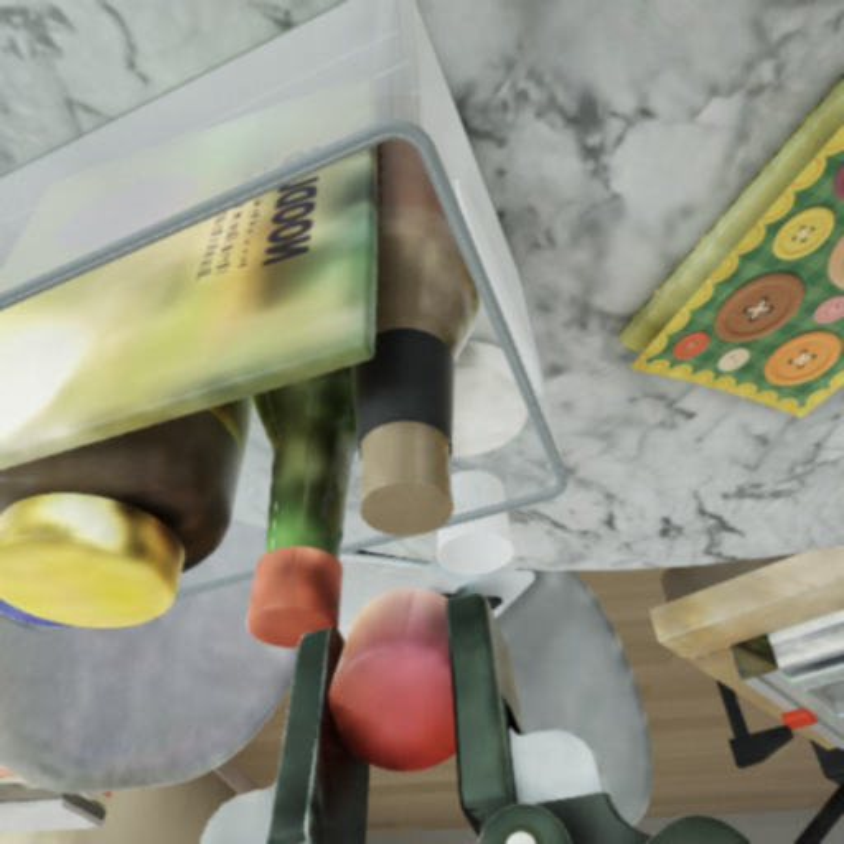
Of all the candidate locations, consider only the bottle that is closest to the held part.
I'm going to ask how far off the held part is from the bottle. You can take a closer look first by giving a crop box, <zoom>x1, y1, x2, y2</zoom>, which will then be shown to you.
<zoom>150, 354, 640, 844</zoom>
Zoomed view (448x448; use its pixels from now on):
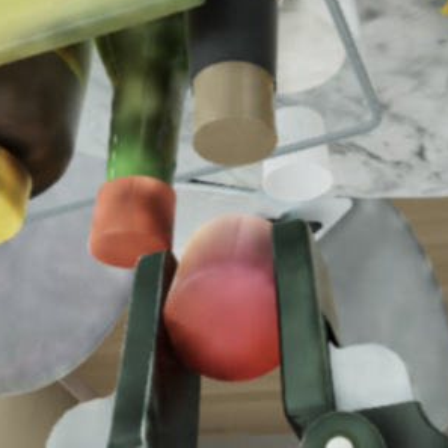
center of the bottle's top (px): (234, 142)
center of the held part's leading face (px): (239, 266)
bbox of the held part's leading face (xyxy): [182, 212, 298, 317]
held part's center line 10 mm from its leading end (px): (236, 296)
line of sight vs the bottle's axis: 55°
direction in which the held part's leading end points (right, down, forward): [0.06, -0.26, 0.96]
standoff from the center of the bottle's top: 32 mm
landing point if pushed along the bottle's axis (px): (237, 142)
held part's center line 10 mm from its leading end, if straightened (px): (240, 314)

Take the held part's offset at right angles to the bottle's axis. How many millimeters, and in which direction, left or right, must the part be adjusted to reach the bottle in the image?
1 mm, left

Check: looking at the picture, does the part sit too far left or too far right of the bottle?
Too far right

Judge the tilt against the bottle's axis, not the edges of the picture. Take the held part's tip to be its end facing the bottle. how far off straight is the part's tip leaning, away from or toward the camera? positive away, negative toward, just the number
+32°

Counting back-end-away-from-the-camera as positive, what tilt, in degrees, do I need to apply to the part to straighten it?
32 degrees

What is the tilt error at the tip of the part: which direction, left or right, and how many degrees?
Right, 5°
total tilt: 32°
